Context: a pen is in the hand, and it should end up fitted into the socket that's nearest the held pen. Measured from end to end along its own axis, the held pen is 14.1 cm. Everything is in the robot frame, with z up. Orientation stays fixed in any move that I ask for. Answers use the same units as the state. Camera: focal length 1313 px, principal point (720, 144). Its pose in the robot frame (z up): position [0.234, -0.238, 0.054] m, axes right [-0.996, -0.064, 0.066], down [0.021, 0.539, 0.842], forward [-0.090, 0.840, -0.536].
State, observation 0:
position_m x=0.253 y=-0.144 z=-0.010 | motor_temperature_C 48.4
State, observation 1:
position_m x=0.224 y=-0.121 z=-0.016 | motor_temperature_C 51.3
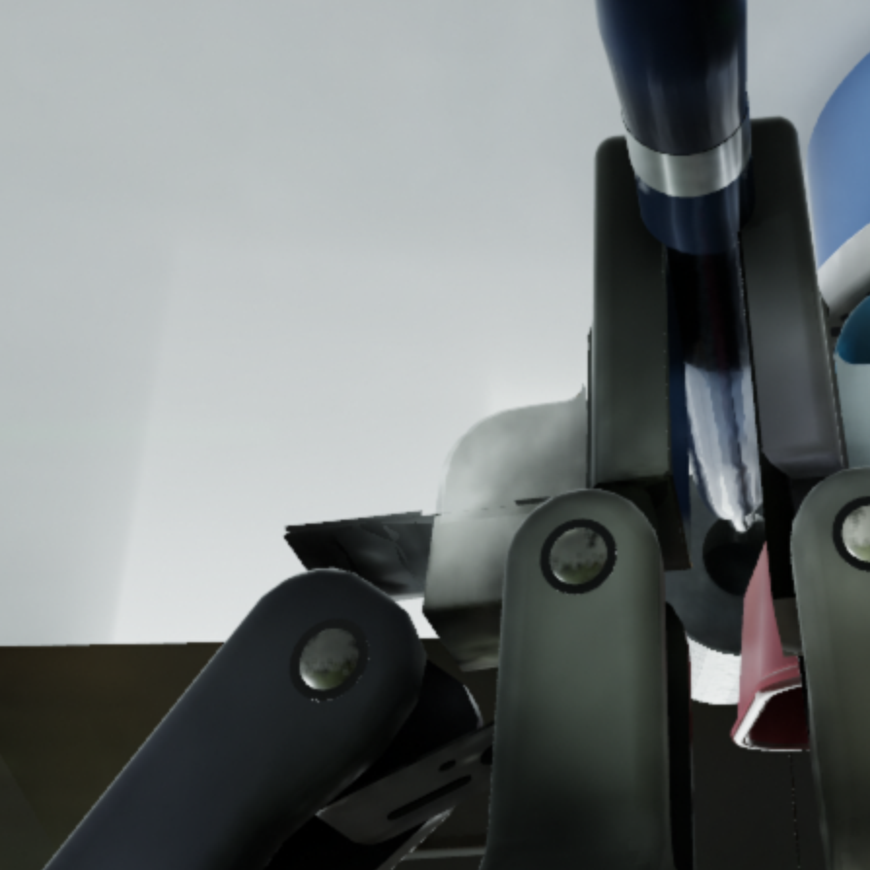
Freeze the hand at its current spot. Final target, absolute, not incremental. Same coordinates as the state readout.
x=0.224 y=-0.121 z=-0.016

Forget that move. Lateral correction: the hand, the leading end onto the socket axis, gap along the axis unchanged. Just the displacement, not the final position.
x=-0.001 y=0.000 z=0.003

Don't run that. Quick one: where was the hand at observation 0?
x=0.253 y=-0.144 z=-0.010
